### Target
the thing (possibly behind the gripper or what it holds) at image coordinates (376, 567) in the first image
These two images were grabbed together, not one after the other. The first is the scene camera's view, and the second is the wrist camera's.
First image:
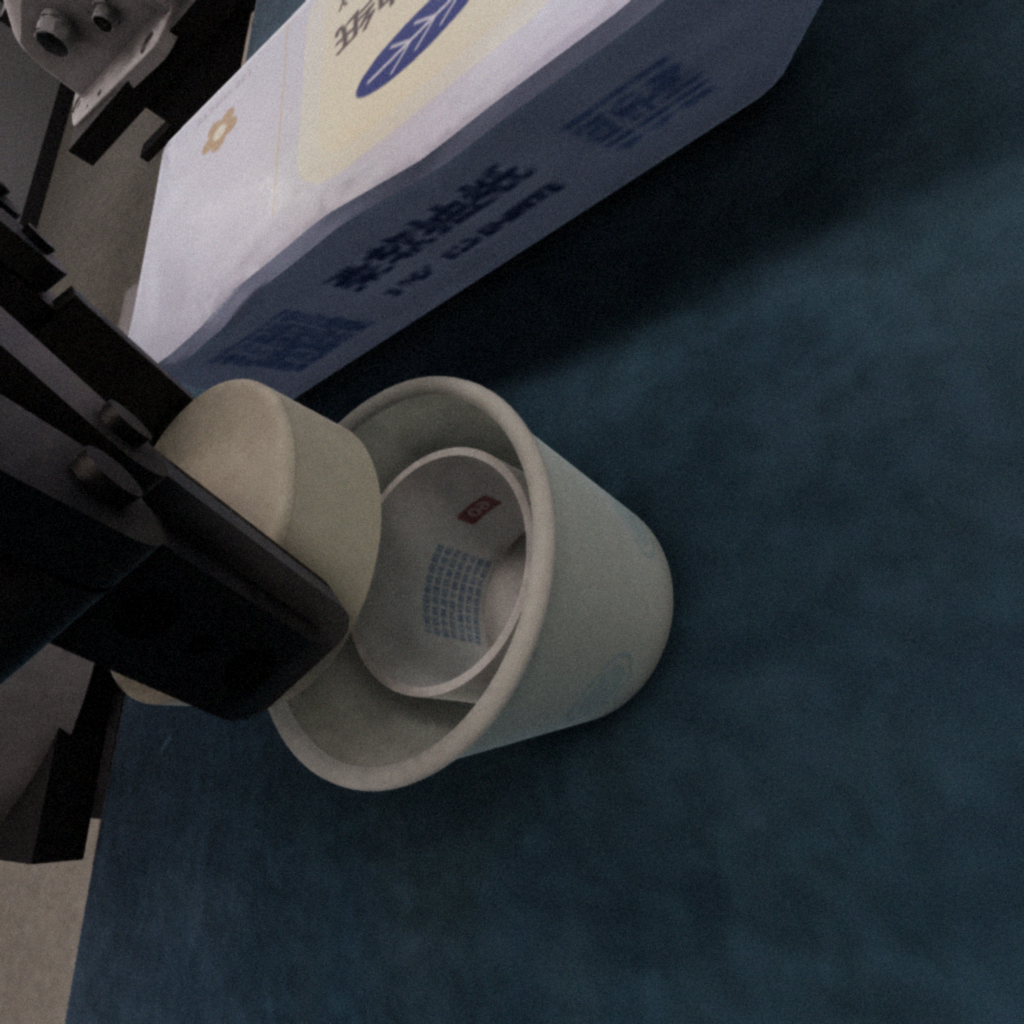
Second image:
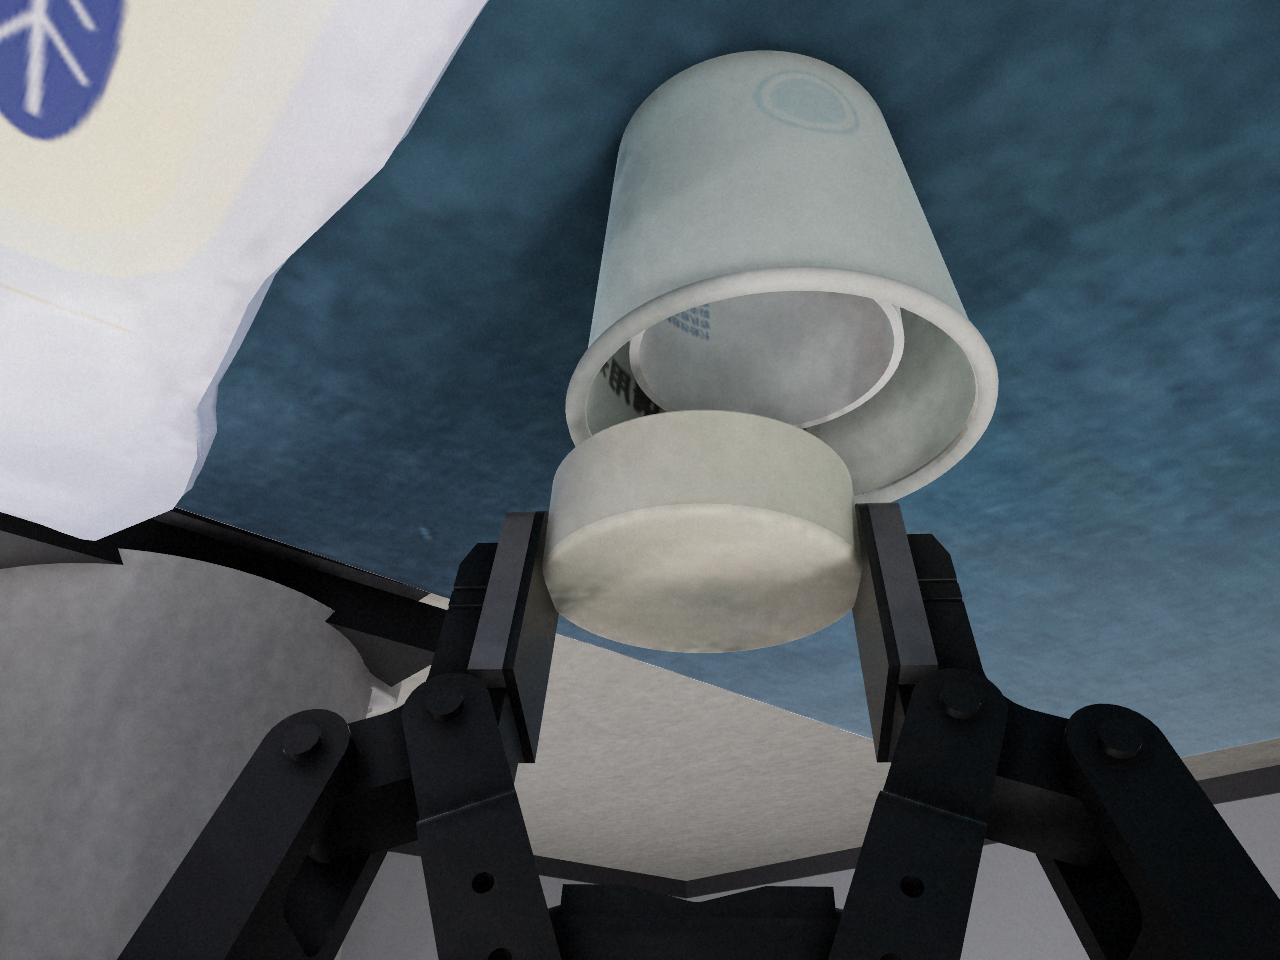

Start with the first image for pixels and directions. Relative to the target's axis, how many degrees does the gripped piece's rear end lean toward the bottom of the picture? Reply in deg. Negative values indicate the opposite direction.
-1
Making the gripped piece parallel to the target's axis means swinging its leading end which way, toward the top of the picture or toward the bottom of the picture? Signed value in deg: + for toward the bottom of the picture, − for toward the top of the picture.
-1
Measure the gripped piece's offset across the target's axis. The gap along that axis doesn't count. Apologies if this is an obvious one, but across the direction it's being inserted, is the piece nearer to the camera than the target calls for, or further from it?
further
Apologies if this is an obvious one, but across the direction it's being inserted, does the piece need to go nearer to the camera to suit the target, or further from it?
nearer
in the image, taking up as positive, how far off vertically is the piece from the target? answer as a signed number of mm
-2.8 mm
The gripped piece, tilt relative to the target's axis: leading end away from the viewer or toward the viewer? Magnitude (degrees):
0 degrees
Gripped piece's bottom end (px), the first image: [282, 558]
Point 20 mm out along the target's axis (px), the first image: [279, 539]
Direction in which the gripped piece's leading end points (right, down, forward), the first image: [0.61, 0.28, 0.74]
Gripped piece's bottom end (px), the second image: [700, 496]
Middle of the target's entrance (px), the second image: [777, 426]
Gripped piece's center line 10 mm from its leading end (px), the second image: [701, 545]
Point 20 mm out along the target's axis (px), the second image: [784, 527]
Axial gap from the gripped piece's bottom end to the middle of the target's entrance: 7.9 mm
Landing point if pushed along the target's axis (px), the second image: [700, 459]
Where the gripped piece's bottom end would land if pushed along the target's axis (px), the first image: [317, 567]
